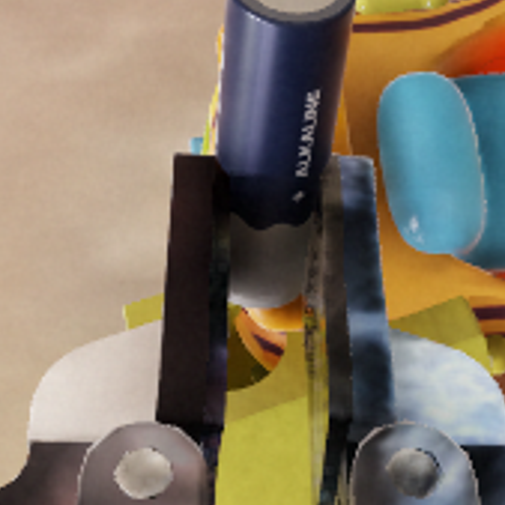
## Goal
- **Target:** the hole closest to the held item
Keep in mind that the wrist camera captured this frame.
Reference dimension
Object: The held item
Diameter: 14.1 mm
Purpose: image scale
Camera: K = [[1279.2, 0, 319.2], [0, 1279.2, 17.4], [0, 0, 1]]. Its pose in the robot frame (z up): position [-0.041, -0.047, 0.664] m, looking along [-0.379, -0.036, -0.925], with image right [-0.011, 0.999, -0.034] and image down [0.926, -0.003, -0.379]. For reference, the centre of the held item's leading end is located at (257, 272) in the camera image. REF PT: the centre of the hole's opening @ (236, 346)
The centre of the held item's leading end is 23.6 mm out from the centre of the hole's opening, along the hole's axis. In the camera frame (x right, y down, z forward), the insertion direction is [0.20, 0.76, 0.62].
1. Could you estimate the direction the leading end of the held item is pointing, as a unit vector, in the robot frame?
[0.45, -0.13, -0.89]

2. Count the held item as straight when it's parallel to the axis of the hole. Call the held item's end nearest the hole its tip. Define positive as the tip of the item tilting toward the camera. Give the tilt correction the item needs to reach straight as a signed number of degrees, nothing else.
8

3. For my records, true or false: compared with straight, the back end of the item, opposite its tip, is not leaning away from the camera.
True

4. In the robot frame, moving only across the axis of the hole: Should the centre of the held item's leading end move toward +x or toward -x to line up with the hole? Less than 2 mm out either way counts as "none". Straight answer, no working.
-x

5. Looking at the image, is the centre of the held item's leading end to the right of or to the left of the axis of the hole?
Right

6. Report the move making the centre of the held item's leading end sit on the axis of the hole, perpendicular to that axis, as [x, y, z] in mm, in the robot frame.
[-4.7, -9.2, -4.4]

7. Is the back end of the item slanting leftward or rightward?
It slants rightward.

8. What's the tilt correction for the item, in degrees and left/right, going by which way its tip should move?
16° right

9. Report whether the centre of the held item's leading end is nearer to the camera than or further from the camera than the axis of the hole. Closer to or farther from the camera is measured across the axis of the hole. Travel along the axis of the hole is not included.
Nearer
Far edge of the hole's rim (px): (222, 309)
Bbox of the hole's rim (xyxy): [186, 305, 285, 391]
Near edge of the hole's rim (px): (250, 386)
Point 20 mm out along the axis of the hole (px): (201, 260)
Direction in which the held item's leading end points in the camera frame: [-0.11, 0.75, 0.65]
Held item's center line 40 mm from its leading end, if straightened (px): (177, 48)
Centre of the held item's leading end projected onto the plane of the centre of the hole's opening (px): (295, 376)
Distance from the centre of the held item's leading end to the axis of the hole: 11.2 mm
